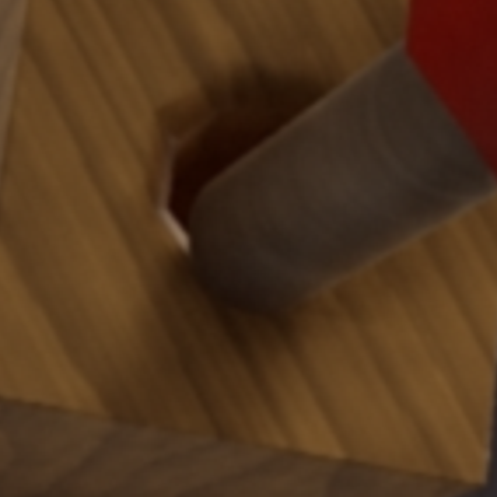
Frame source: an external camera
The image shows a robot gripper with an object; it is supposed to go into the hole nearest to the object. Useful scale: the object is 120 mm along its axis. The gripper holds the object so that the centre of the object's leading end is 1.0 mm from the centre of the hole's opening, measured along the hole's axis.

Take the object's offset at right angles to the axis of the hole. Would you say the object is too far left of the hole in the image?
Yes

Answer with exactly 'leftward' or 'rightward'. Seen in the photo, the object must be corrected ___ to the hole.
rightward

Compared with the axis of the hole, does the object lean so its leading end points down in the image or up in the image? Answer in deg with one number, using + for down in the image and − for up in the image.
0

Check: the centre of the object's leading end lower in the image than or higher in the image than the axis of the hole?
Lower

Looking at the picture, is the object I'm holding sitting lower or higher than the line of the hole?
lower

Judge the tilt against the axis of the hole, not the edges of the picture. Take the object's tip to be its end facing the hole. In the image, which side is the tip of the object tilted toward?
Left

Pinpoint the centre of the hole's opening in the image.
[265, 183]

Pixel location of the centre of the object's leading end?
[255, 242]

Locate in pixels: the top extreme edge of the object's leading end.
[254, 169]

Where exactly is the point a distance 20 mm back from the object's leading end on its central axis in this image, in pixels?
[402, 147]

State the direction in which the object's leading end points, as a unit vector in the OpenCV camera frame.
[-0.33, 0.21, 0.92]

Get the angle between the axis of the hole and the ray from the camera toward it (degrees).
22°

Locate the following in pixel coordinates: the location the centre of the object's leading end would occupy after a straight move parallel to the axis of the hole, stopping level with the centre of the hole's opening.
[250, 246]

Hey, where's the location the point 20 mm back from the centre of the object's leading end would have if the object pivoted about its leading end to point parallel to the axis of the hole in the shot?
[365, 147]
